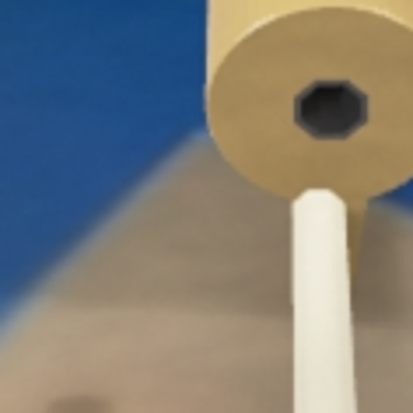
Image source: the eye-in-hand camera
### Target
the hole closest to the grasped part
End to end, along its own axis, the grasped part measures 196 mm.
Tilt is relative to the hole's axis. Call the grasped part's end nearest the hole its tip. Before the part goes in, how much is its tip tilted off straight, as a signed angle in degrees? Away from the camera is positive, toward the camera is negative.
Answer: +6°
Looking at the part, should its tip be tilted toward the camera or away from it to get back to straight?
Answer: toward
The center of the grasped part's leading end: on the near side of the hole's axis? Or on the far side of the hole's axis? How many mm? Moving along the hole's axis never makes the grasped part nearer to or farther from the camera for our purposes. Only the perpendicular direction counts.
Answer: 0 mm
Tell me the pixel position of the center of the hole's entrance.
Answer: (331, 109)
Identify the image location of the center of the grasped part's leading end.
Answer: (318, 207)
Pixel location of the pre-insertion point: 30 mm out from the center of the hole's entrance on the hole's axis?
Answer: (337, 272)
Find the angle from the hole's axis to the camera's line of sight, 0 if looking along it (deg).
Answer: 38°
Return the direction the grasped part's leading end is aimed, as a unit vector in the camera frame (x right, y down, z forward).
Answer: [0.00, -0.66, 0.75]
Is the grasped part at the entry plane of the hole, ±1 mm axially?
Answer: No
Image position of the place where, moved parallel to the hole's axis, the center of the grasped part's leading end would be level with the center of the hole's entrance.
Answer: (315, 108)
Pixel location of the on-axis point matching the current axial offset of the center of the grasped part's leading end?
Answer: (334, 208)
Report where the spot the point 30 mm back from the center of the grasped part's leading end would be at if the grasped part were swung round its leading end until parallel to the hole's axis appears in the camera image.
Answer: (323, 388)
